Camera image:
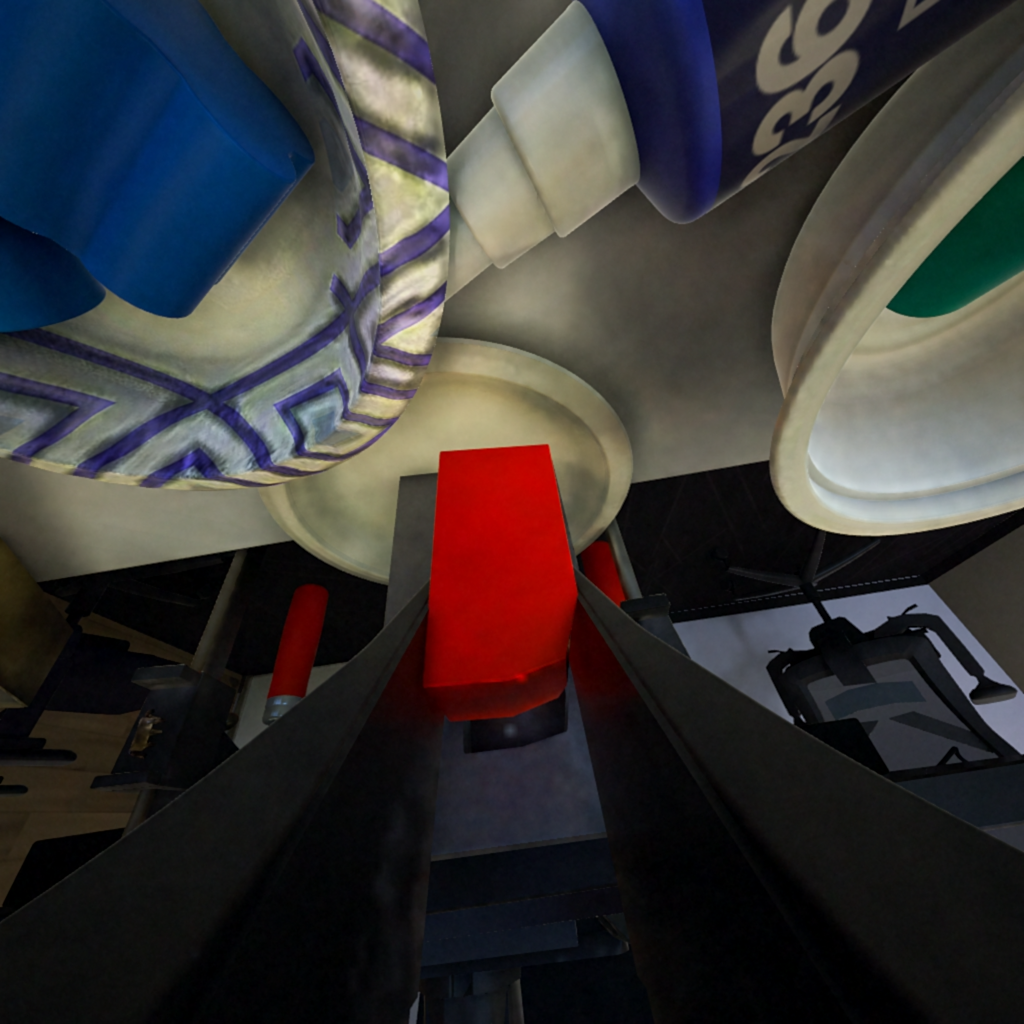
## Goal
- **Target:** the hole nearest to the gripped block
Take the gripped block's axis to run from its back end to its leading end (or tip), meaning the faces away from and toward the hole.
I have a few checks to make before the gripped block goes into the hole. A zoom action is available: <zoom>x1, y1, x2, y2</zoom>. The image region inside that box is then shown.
<zoom>280, 420, 680, 820</zoom>
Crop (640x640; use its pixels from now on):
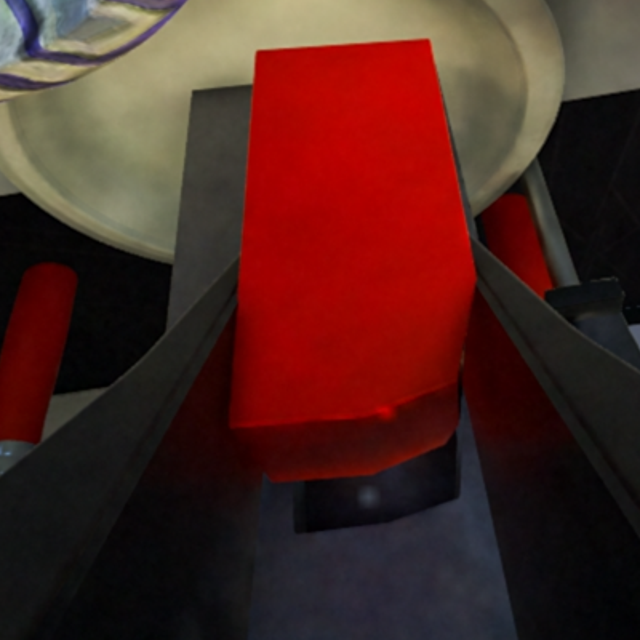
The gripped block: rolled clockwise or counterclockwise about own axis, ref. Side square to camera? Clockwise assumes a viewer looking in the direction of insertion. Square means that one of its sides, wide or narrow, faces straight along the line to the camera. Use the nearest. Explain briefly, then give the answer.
Across its leading end, its midline runs from (276, 291) to (444, 278)
Square to the camera, that would run from (276, 294) to (444, 276)
So it's rolled about 2° clockwise
Final answer: clockwise
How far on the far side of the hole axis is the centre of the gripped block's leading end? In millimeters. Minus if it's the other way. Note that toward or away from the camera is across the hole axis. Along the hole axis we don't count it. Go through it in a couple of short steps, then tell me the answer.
Leading end at (360, 285), hole at (369, 343)
Gap along the axis ≈ 22.0 mm
Pushed straight in, it lands at (367, 334)
Its miss has a component of 9.2 px away from the camera
Scale that way ≈ 4.91 px/mm
Offset = 9.2 / 4.91 = 1.9 mm
Final answer: +1.9
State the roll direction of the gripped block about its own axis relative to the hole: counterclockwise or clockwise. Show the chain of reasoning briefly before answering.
Across its leading end, its midline runs from (276, 291) to (444, 278)
Matched to the hole, that would run from (276, 294) to (444, 275)
So it's rolled about 2° clockwise
Final answer: clockwise
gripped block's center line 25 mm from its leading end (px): (352, 204)
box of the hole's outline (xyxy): [287, 206, 462, 529]
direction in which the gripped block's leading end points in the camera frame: [0.03, 0.63, 0.78]
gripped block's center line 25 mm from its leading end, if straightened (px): (350, 205)
